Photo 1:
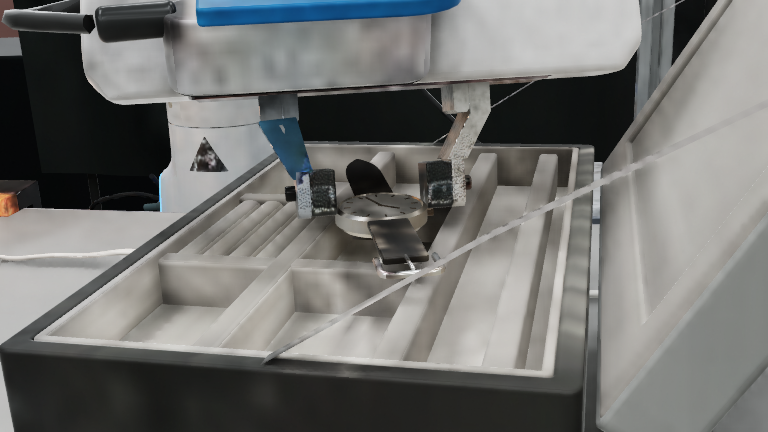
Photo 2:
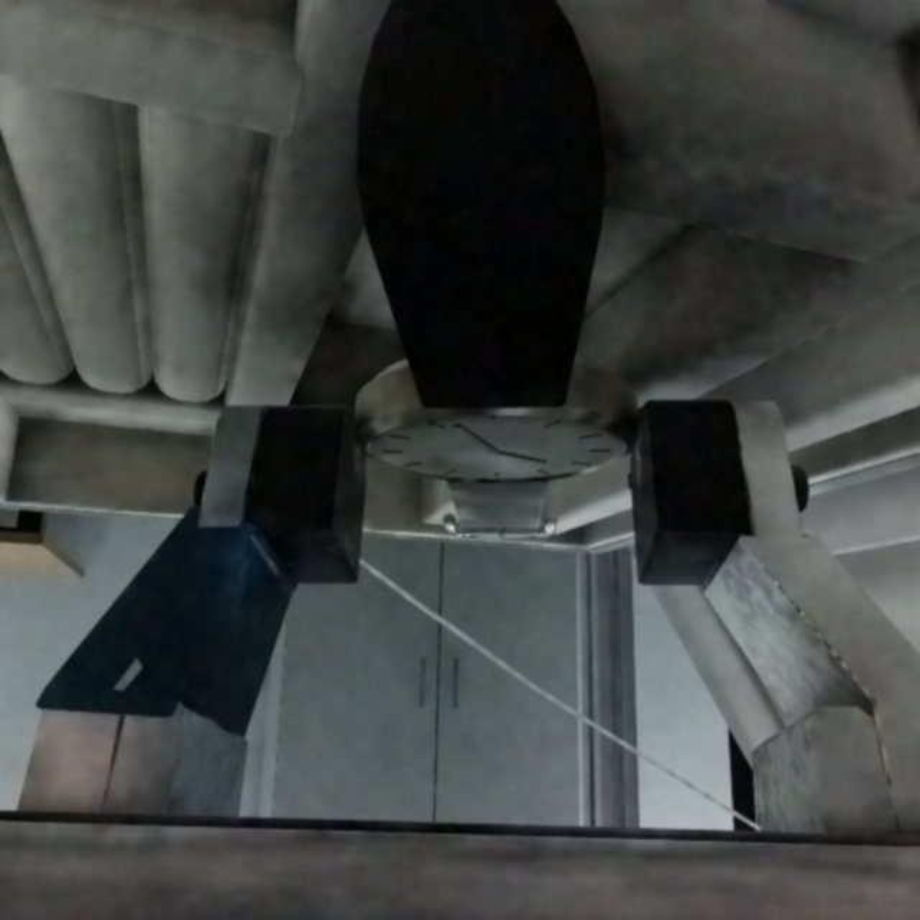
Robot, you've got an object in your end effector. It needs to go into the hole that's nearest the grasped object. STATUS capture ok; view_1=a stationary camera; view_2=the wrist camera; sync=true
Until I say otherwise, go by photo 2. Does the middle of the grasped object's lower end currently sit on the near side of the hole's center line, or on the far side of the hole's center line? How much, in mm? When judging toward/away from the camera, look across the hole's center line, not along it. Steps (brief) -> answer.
Photo 2: leading end at (495, 392), hole at (499, 360)
Photo 1: leading end at (381, 224), hole at (381, 229)
Let g be the gap along the axis, d the offset away from photo 2's camera, and s the offset to the right in photo 2
s ≈ -0.4 mm
In photo 2 it looks 4.0 mm out along the axis: 0.93 g + 0.37 d = 4.0
In photo 1 it looks 1.6 mm out along the axis: 0.95 g - 0.32 d + 0.04 s = 1.6
Solving: g = 2.9 mm, d = 3.5 mm
=> 3.5 mm to the far side

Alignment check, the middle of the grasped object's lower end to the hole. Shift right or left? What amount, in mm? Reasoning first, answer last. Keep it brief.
Leading end at (495, 392), hole at (499, 360)
Gap along the axis ≈ 2.9 mm
Pushed straight in, it lands at (495, 370)
Its miss has a component of 3.3 px left
Scale that way ≈ 8.05 px/mm
Offset = 3.3 / 8.05 = 0.4 mm
=> 0.4 mm right

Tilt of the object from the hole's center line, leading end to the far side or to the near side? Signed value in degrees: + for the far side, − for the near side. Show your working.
Leading end at (495, 392)
10 mm back along its center line: (495, 469)
If it were straight, that would be at (494, 469)
The difference has a component of 0.1 px to the far side
At about 1.98 px/mm, that's 0.1 / 1.98 = 0.1 mm
Its back end leans asin(0.1 / 10) = 1° that way, so its leading end points to the near side
=> -1

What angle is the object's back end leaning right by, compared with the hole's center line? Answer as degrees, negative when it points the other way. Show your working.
Leading end at (495, 392)
10 mm back along its center line: (495, 469)
If it were straight, that would be at (494, 469)
The difference has a component of 1.0 px right
At about 8.17 px/mm, that's 1.0 / 8.17 = 0.1 mm
Its back end leans asin(0.1 / 10) = 1° that way, so its leading end points left
=> 1
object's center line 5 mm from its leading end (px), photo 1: (381, 212)
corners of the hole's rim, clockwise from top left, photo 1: (349, 201), (453, 204), (421, 263), (298, 258)
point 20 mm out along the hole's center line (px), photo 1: (379, 178)
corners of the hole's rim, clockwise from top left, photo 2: (391, 165), (857, 265), (548, 448), (282, 417)
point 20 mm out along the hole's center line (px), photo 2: (497, 521)
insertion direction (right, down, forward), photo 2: [0.02, -0.97, 0.25]
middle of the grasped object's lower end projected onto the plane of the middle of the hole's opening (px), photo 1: (381, 232)

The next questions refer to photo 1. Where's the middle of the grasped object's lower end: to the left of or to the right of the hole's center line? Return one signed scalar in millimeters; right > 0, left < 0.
0.0
